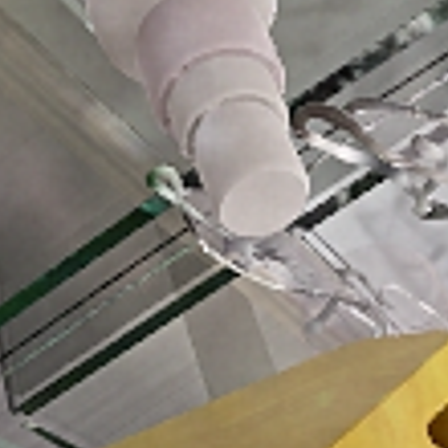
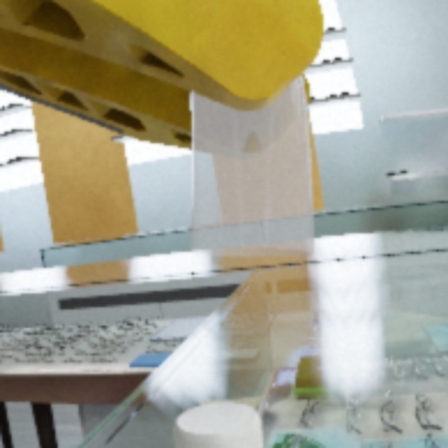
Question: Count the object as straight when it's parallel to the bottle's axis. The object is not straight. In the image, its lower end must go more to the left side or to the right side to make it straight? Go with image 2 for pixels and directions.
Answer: right
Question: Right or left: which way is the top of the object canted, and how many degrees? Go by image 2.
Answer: Right, 8.1 degrees
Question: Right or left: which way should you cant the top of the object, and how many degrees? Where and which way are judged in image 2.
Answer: Left, 8.1 degrees
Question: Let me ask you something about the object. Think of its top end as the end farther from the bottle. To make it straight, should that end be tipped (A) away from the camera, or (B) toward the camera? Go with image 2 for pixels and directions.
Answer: B
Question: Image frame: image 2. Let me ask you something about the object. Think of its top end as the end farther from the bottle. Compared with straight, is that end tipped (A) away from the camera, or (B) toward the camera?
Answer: A
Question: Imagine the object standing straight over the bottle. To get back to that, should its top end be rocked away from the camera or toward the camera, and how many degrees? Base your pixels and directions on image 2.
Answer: Toward the camera, 9.8 degrees.
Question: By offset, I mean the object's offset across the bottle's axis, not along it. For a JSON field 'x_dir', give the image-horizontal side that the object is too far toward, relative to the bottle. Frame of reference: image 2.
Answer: right
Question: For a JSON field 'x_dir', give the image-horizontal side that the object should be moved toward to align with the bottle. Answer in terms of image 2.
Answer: left
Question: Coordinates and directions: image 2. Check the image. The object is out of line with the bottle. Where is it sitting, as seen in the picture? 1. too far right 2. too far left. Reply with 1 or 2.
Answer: 1
